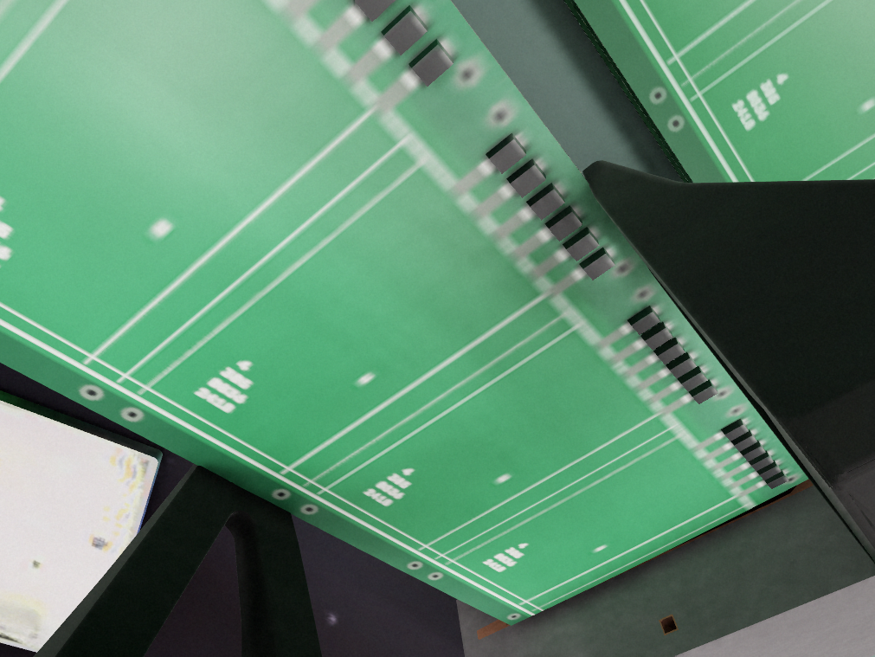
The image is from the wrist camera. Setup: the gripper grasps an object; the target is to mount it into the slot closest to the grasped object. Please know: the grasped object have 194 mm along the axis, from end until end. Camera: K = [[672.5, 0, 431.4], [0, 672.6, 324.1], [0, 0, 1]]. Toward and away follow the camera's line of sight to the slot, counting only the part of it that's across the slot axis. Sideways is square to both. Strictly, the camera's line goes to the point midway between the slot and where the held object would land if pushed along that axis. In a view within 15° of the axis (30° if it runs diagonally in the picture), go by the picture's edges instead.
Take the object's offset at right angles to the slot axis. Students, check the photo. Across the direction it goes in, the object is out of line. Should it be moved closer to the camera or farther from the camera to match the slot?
Farther

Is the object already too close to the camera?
Yes
